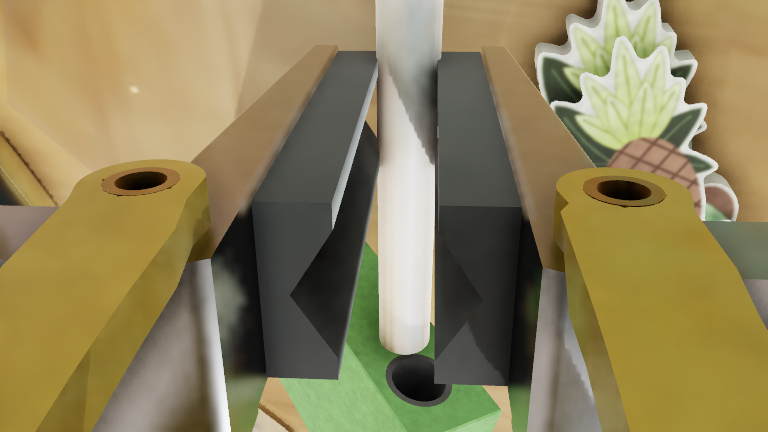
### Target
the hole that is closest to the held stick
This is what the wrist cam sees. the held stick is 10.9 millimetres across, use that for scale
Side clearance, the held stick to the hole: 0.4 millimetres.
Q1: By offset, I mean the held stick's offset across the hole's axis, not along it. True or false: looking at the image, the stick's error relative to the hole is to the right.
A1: False

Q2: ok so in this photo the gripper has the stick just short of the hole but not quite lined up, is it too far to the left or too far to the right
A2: too far to the left

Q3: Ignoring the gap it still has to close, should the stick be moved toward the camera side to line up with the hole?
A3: Yes

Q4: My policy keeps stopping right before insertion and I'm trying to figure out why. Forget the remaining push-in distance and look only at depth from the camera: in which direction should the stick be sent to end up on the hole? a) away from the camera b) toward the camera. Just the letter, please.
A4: b

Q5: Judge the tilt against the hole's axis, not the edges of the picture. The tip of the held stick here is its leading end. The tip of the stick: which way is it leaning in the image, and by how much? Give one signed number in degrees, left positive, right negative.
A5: -11.8°

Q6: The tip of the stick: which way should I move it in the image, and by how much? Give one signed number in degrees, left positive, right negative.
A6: 11.8°
